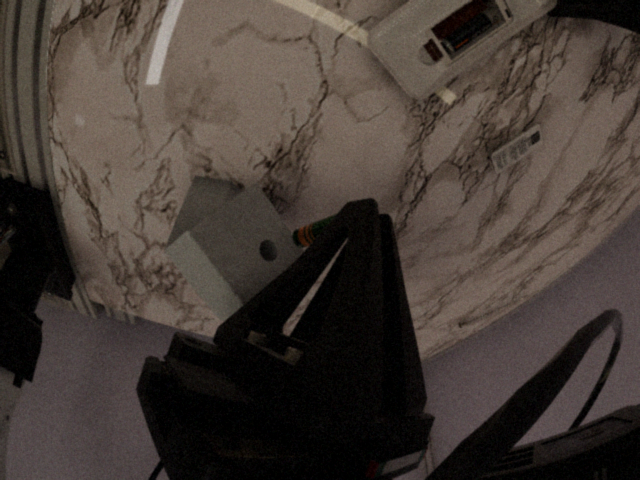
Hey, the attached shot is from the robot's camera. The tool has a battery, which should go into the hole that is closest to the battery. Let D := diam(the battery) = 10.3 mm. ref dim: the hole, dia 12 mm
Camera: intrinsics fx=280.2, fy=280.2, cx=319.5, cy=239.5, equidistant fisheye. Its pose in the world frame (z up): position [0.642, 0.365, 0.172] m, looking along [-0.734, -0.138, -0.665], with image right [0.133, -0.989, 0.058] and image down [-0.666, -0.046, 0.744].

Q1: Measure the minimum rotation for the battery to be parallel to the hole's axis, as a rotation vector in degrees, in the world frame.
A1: [0, 0, 1]
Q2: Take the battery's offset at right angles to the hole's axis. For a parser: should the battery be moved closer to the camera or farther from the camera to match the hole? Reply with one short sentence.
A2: It should be moved closer to the camera.
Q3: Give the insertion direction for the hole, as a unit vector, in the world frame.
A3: [-0.74, 0.60, -0.30]
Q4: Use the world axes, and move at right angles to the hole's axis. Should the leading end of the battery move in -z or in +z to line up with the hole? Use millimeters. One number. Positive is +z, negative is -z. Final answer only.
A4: +5
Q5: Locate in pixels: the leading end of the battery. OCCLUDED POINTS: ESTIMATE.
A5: (298, 238)
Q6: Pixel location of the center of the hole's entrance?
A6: (268, 250)
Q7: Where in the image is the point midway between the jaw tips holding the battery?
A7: (370, 208)
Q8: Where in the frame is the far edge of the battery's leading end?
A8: (304, 236)
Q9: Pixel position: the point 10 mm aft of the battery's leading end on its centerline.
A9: (312, 234)
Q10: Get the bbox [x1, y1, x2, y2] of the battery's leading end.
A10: [290, 229, 305, 248]
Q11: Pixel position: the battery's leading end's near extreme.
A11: (291, 241)
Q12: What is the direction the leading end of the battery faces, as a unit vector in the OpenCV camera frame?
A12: [-0.72, 0.23, 0.65]
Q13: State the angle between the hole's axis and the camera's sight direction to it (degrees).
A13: 38
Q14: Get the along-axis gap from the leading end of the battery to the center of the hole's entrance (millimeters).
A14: 18
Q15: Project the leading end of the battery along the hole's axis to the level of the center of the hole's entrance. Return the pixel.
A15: (277, 246)
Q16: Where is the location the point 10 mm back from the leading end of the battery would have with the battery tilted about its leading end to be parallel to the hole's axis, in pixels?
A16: (311, 233)
